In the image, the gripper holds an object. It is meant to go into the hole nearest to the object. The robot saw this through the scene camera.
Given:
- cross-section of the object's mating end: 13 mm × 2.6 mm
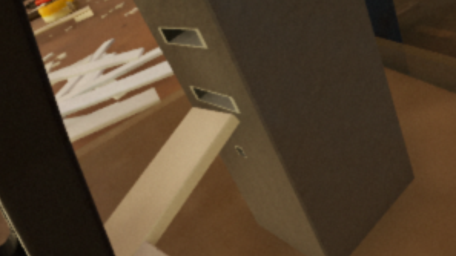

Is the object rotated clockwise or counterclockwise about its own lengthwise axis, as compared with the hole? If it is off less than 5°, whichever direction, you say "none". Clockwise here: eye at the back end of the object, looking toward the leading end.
none

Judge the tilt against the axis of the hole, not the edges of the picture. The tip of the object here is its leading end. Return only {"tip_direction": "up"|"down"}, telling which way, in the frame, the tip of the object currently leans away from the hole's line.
{"tip_direction": "up"}

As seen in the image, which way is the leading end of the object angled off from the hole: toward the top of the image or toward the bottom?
top

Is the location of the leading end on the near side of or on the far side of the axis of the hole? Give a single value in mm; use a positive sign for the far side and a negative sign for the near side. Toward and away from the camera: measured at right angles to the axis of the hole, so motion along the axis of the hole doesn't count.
1.1

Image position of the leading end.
[215, 113]

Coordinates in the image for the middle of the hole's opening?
[212, 98]

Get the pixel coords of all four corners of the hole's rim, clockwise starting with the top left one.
[192, 86], [229, 97], [236, 111], [198, 99]

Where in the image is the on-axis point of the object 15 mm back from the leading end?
[171, 174]

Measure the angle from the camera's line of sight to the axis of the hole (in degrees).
68.6

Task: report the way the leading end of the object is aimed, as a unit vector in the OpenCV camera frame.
[0.55, -0.76, 0.34]

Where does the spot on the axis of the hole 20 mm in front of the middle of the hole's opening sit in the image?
[133, 161]

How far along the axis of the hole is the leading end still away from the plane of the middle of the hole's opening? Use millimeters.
1.2 mm

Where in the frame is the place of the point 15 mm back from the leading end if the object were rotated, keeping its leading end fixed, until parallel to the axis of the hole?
[157, 160]

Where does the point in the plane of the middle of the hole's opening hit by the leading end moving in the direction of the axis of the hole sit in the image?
[219, 109]
